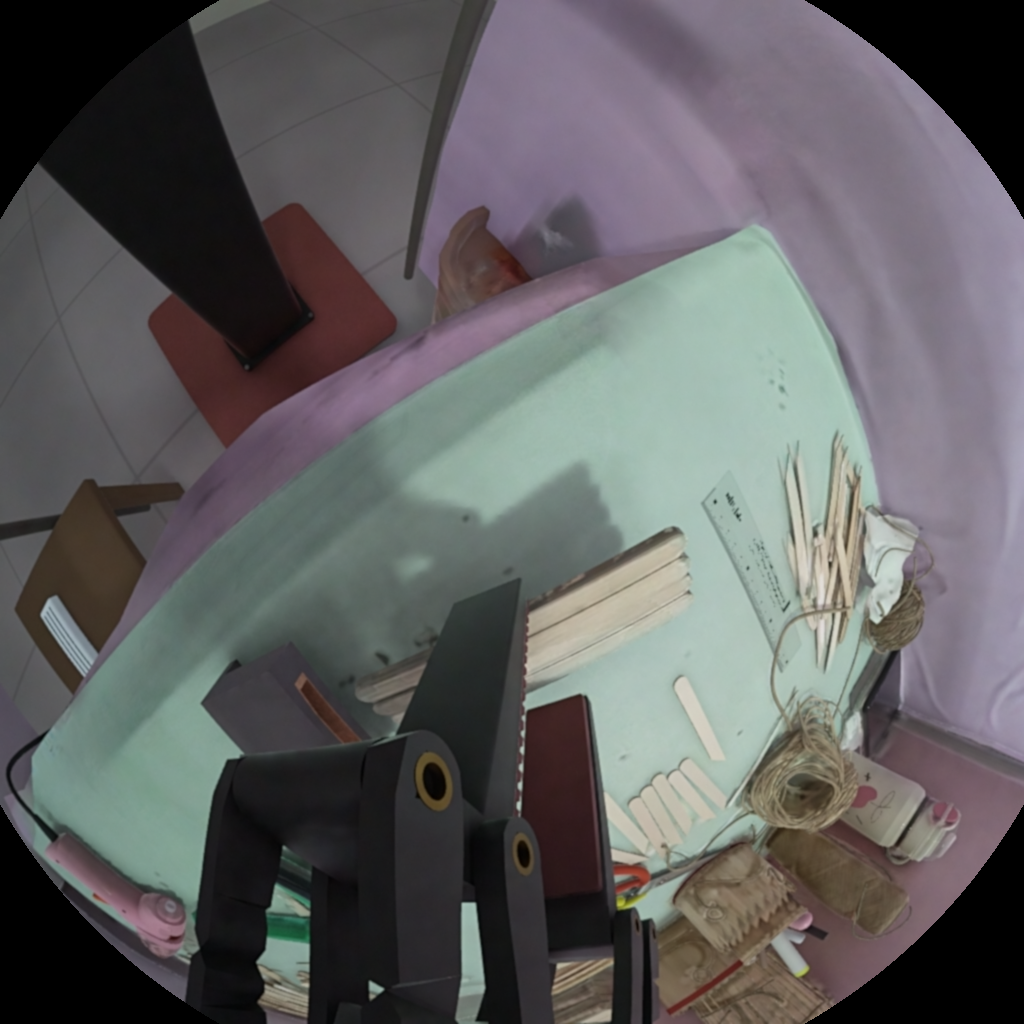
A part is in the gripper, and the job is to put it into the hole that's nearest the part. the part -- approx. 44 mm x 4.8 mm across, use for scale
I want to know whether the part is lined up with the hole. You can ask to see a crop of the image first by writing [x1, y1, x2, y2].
[250, 390, 840, 980]
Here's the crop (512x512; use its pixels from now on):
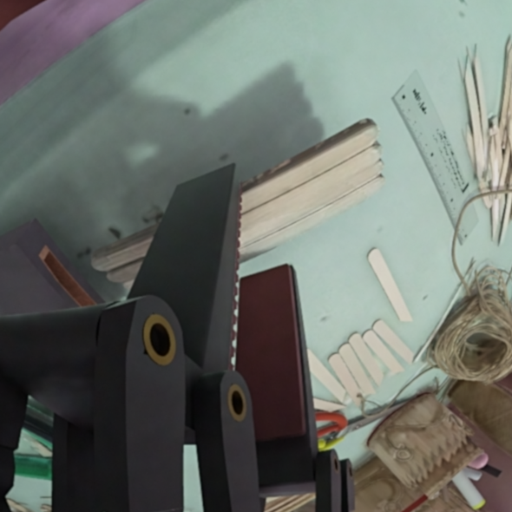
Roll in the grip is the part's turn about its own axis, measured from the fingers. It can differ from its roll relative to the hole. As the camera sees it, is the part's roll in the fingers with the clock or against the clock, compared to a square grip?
against the clock
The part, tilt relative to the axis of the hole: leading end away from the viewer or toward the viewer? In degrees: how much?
Away, 1 degree
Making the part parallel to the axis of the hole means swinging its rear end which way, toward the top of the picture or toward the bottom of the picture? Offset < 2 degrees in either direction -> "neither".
neither
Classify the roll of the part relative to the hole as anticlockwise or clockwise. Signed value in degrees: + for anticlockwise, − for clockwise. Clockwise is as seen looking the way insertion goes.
24
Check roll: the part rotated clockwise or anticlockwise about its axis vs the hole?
Anticlockwise
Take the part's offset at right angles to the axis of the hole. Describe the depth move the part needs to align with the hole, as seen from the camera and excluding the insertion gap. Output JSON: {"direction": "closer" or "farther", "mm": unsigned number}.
{"direction": "closer", "mm": 12.8}
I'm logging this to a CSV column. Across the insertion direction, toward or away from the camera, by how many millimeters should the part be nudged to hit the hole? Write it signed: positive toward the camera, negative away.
12.8
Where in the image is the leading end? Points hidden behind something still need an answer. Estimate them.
(119,281)
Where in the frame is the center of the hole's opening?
(83,300)
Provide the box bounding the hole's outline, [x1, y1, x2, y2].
[43, 252, 120, 337]
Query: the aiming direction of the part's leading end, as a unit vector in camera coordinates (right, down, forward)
[-0.89, 0.46, 0.04]
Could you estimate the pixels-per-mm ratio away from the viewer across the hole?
1.4
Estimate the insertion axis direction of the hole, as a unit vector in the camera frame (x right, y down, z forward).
[-0.88, 0.47, 0.02]
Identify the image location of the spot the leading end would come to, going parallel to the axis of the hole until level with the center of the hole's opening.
(98,290)
